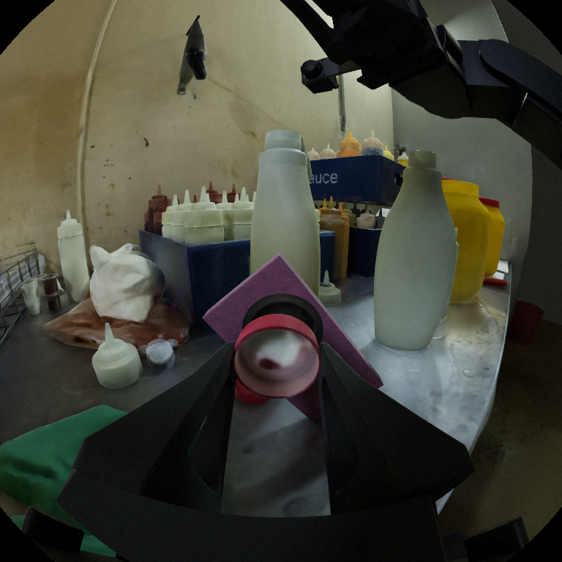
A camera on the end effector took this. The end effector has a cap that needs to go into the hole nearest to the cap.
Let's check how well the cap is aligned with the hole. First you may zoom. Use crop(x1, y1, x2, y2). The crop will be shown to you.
crop(190, 250, 350, 410)
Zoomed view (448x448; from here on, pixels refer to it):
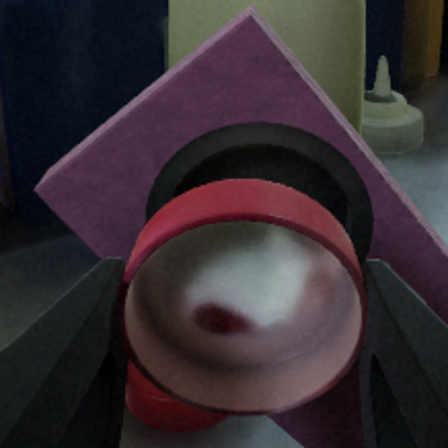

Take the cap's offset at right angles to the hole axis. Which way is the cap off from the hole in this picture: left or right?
left

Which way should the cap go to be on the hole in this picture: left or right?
right

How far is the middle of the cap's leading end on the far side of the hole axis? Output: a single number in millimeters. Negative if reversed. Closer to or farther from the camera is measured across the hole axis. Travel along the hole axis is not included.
-9.0

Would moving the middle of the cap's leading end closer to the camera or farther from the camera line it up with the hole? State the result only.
farther

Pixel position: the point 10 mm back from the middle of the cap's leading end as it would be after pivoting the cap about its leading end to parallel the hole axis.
[241, 310]

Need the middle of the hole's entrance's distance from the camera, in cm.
15.1 cm

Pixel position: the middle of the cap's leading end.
[244, 276]

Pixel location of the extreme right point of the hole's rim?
[350, 233]

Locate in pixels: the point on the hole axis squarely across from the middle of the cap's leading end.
[255, 319]

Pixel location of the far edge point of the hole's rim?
[254, 304]

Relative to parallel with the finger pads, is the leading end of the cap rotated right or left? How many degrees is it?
0.0 degrees

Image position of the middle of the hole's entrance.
[258, 229]

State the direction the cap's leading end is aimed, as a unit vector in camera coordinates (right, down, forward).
[0.00, -0.28, 0.96]

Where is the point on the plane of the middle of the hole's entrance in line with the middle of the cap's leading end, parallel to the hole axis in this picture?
[250, 191]

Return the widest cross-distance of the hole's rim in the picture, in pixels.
184 px

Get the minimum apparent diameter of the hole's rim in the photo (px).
160 px

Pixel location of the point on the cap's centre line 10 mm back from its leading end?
[243, 310]
